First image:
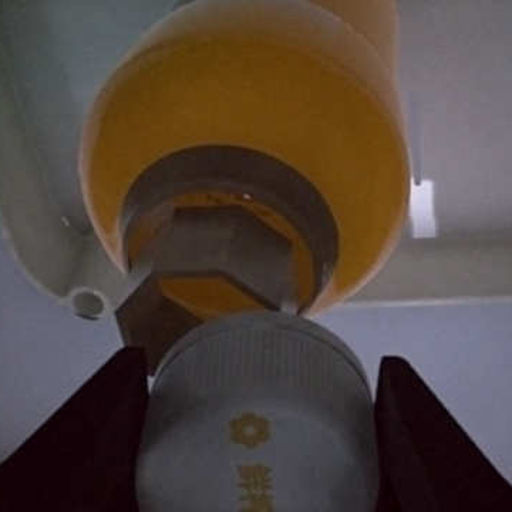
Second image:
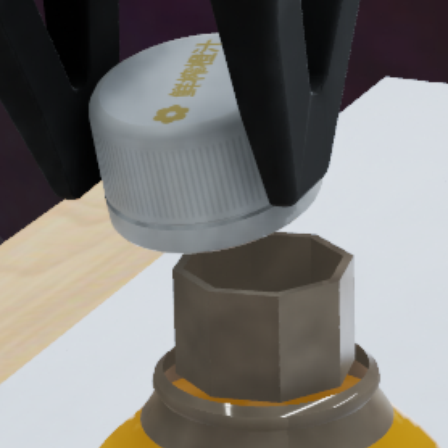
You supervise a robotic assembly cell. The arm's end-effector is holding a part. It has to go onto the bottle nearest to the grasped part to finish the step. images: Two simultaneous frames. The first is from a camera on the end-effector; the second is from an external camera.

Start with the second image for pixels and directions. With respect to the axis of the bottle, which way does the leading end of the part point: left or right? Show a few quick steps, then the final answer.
Leading end at (216, 196)
10 mm back along its center line: (202, 136)
If it were straight, that would be at (214, 130)
The difference has a component of 11.8 px left
At about 7.03 px/mm, that's 11.8 / 7.03 = 1.7 mm
Its back end leans asin(1.7 / 10) = 10° that way, so its leading end points right
Answer: Right
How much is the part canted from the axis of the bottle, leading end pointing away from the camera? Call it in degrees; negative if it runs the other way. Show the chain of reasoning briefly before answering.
If it were straight, the part would be seen about 69° from end-on
It's seen about 61° from end-on
Its back end leans 69 - 61 = 8° closer to the camera, so its leading end points farther from the camera
Answer: +8
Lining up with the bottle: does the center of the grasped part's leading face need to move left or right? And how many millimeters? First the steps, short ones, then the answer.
Leading end at (216, 196), bottle at (263, 262)
Gap along the axis ≈ 6.6 mm
Pushed straight on, it lands at (217, 239)
Its miss has a component of 45.5 px left
Scale that way ≈ 7.0 px/mm
Offset = 45.5 / 7.0 = 6.5 mm
Answer: 6.5 mm right
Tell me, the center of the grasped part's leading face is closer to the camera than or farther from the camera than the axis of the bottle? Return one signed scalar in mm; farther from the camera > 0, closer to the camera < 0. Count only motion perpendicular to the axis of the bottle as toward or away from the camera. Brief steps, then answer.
The second image: leading end at (216, 196), bottle at (263, 262)
The first image: leading end at (262, 406), bottle at (202, 337)
Let g be the gap along the axis, d the offset away from the second image's camera, and s the offset to the right in the second image
s ≈ -6.5 mm
In the second image it looks 9.5 mm out along the axis: 0.93 g + 0.37 d = 9.5
In the first image it looks 10.7 mm across the axis (right is positive): 0.59 d - 0.81 s = 10.7
Solving: g = 6.6 mm, d = 9.2 mm
Answer: +9.2
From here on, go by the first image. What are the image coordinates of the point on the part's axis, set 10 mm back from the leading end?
(259, 449)
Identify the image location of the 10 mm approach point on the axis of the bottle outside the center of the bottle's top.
(188, 386)
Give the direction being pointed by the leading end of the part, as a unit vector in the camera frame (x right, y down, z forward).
[-0.02, -0.42, 0.91]
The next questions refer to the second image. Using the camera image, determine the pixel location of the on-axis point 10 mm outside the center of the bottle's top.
(262, 195)
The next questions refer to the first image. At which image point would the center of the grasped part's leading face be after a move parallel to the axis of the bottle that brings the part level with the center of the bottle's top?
(267, 373)
